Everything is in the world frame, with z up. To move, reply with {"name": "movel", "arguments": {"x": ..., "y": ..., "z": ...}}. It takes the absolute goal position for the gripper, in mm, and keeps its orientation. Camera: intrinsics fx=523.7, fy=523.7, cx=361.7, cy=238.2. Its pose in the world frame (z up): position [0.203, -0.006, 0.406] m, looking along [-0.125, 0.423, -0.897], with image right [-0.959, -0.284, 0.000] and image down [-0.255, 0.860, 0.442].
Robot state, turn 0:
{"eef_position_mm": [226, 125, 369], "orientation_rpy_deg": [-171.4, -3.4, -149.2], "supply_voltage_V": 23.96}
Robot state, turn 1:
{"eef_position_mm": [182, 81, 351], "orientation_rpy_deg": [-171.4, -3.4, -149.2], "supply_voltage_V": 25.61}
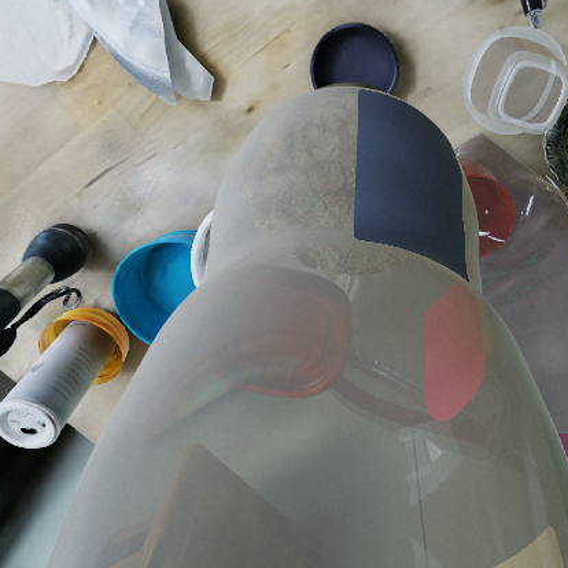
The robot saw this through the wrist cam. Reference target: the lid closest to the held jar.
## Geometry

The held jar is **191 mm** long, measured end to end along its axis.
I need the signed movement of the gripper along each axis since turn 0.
[-44, -44, -18]
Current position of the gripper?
[182, 81, 351]
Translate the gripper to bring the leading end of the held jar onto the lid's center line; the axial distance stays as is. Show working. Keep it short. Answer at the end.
Now at [182, 81, 351]
Move by [2, -5, 0]
x: 182 + 2 = 184
y: 81 - 5 = 76
z: 351 + 0 = 351
So: {"name": "movel", "arguments": {"x": 184, "y": 76, "z": 351}}
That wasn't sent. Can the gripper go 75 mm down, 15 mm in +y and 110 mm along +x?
{"name": "movel", "arguments": {"x": 292, "y": 96, "z": 276}}
